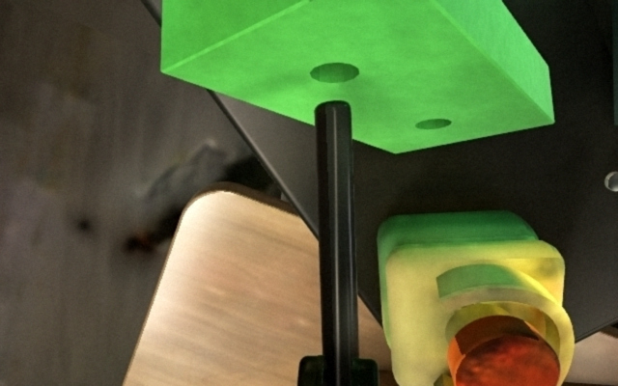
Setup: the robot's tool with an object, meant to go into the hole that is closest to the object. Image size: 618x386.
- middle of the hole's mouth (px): [334, 73]
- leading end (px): [332, 102]
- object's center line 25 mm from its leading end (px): [336, 197]
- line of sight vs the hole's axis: 67°
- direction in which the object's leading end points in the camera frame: [-0.04, -1.00, -0.01]
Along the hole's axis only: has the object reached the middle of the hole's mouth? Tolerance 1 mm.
no
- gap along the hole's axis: 9.2 mm
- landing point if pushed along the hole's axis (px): [331, 68]
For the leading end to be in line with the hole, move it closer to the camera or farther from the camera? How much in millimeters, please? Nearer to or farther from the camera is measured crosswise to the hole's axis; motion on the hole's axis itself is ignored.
2.9 mm farther
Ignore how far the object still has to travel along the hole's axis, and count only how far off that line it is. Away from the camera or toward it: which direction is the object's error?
Toward the camera.
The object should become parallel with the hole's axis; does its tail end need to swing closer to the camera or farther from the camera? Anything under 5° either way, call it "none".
closer
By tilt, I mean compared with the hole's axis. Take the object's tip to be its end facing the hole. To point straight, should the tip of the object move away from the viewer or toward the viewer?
away
